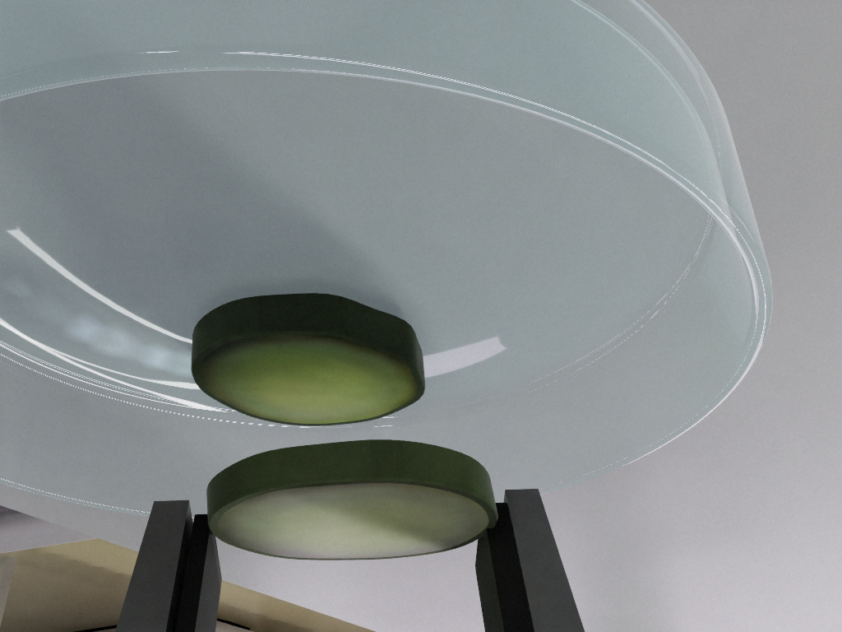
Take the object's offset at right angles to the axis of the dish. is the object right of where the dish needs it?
yes
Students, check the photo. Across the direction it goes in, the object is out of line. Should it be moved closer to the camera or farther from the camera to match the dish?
Closer
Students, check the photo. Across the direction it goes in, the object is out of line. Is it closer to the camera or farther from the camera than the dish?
Farther
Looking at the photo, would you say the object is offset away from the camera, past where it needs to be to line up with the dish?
Yes
